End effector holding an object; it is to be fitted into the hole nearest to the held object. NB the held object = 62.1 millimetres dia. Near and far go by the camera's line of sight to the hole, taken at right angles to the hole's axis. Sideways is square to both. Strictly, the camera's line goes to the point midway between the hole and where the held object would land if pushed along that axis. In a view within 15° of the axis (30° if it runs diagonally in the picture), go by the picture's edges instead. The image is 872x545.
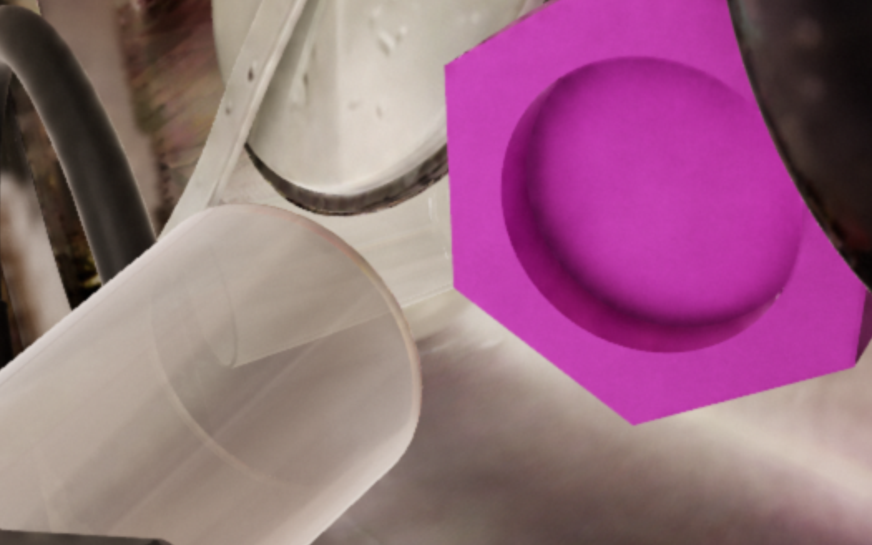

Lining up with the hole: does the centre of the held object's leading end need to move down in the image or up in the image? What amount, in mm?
Down, 27.5 mm
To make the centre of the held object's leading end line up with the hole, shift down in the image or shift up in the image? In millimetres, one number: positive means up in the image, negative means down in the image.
-27.5
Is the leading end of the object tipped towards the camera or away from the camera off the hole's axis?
Away
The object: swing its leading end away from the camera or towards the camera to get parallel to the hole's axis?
Towards
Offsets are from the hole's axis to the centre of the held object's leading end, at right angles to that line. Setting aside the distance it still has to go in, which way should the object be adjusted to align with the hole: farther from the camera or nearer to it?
Nearer
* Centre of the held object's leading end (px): [278, 354]
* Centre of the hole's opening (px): [641, 212]
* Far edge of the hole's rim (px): [541, 294]
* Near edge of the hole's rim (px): [761, 115]
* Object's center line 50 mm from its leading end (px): [129, 486]
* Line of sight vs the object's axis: 42°
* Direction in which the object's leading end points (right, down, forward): [0.48, -0.51, 0.71]
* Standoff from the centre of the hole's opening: 77.6 mm
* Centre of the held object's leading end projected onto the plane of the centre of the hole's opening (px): [467, 202]
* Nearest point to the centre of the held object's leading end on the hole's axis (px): [470, 383]
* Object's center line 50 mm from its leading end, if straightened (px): [110, 488]
